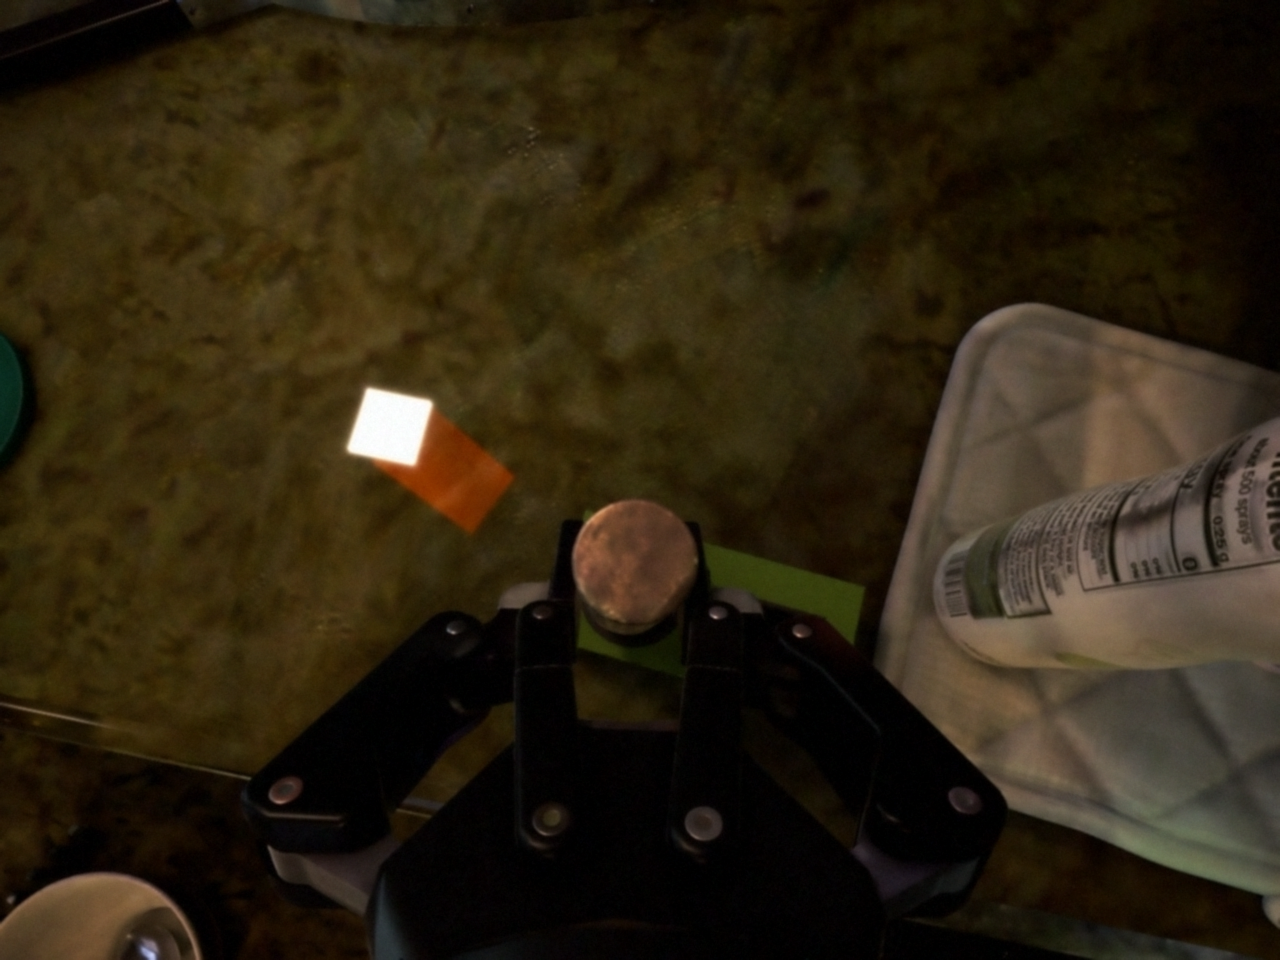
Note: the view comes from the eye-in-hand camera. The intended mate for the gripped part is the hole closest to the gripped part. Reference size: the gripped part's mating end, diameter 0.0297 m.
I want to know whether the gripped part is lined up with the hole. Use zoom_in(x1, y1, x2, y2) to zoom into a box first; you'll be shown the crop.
zoom_in(500, 490, 700, 690)
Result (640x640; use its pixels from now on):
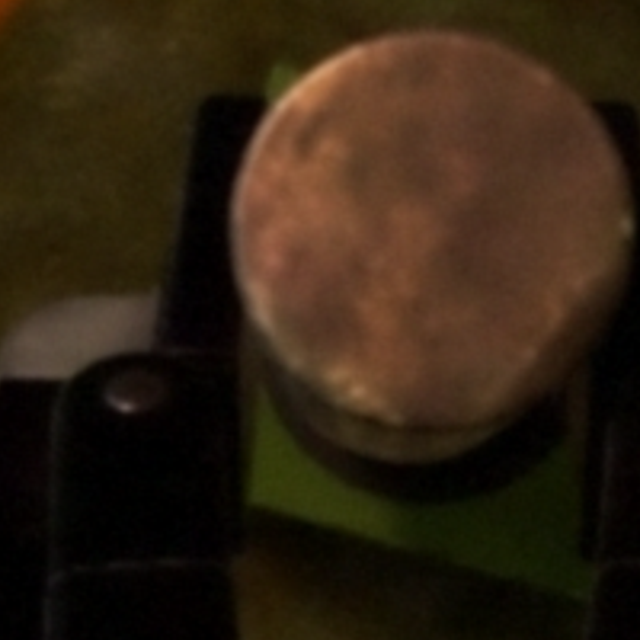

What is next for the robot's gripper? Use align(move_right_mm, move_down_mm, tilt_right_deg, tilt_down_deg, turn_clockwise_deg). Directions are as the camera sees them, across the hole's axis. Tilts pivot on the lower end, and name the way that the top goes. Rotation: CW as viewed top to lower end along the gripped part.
align(2.0, 0.6, -1, 0, 0)

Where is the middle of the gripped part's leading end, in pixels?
(410, 318)

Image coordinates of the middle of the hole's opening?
(428, 326)

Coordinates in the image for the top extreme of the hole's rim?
(429, 179)

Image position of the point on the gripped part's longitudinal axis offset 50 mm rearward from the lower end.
(420, 266)

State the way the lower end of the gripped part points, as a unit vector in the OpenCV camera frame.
[-0.03, 0.23, 0.97]

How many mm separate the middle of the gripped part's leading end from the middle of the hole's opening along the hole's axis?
Hard to tell when looking along the axis: about 0 to 19 mm. A look from the side would settle it.

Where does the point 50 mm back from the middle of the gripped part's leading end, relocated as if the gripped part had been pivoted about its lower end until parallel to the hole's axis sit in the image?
(411, 271)

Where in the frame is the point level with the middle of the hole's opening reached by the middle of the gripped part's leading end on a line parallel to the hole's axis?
(409, 320)
